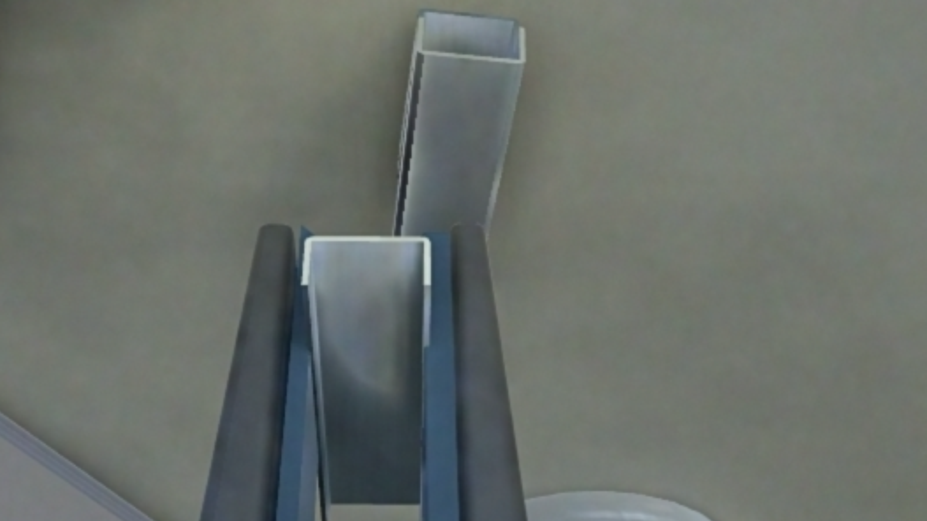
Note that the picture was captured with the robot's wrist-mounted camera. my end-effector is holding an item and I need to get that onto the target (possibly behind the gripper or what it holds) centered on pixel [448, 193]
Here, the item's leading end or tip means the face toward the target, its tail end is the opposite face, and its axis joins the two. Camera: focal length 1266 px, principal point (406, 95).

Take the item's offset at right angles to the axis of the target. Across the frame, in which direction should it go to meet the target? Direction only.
right
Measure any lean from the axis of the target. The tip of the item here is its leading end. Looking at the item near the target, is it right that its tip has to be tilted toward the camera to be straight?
Yes
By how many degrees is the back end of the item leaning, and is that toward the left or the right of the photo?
3°, toward the right.
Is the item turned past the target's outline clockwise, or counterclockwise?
counterclockwise
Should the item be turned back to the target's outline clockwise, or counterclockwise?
clockwise
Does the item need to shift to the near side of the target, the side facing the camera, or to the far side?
near
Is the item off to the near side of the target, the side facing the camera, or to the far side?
far
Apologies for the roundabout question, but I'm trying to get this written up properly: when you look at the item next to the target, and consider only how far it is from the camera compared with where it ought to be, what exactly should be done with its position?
Move it closer to the camera
